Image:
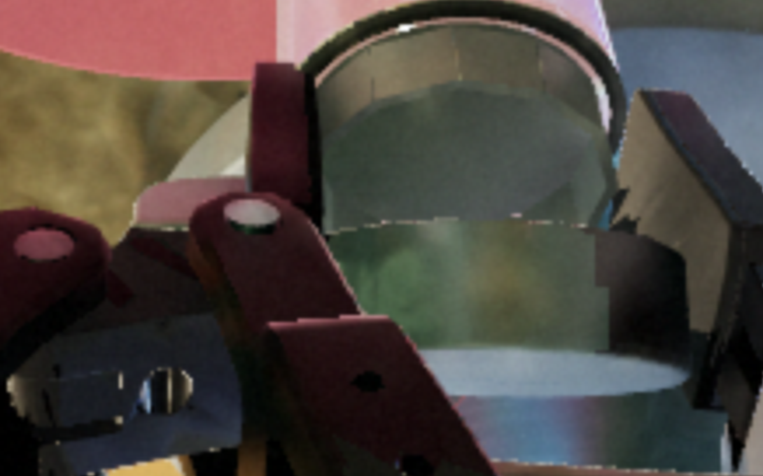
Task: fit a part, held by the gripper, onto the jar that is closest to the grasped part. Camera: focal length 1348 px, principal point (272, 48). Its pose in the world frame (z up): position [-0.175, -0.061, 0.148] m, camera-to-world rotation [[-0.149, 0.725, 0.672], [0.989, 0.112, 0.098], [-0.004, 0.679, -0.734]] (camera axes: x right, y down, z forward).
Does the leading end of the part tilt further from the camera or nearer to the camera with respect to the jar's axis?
nearer
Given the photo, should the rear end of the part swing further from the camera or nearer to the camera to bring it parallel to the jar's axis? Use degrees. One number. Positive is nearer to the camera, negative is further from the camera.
27
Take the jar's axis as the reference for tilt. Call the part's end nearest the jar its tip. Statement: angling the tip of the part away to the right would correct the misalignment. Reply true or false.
false
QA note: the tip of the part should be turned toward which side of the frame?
Left
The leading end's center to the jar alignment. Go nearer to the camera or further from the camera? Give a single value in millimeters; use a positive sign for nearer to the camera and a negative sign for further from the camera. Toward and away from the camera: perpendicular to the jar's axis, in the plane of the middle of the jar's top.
0
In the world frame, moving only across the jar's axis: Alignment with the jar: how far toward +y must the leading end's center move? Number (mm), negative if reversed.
-2
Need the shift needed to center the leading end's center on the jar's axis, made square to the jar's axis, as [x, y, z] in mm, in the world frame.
[0.9, -1.7, 0.0]
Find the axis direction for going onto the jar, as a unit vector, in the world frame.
[0.00, 0.00, -1.00]
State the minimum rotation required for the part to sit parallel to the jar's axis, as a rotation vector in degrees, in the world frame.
[2, -27, 0]
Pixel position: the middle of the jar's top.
(457, 193)
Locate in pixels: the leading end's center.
(483, 262)
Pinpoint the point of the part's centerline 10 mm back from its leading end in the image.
(484, 352)
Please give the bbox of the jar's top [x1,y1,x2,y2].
[300, 81, 616, 290]
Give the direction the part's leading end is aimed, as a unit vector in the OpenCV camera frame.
[0.04, -0.94, 0.34]
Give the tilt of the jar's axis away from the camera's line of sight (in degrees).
49°
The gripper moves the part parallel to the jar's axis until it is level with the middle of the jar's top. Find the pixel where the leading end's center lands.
(473, 190)
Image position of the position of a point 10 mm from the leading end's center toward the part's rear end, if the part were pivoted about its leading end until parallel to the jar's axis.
(493, 336)
